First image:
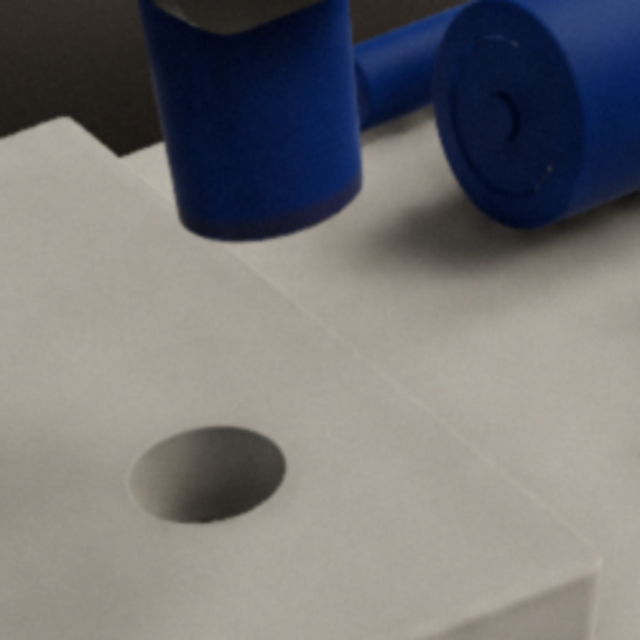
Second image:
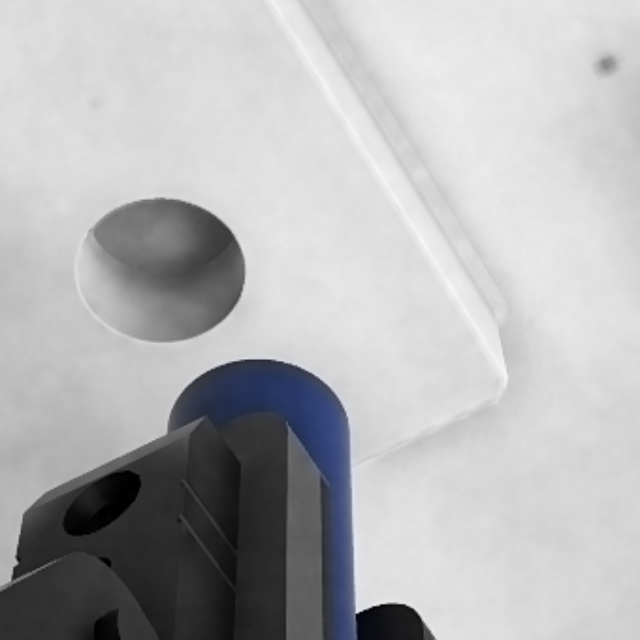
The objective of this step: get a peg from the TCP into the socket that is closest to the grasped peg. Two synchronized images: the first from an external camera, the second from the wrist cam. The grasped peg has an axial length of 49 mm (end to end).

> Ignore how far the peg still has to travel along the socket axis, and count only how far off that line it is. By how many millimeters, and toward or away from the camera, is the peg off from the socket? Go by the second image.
1.8 mm toward the camera.
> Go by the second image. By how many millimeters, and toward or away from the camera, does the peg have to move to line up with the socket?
1.8 mm away from the camera.
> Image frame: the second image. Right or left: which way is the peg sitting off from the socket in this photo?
right
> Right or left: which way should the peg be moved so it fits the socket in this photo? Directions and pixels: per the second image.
left
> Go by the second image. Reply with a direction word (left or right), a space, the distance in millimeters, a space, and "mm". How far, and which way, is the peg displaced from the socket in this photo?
right 9.5 mm
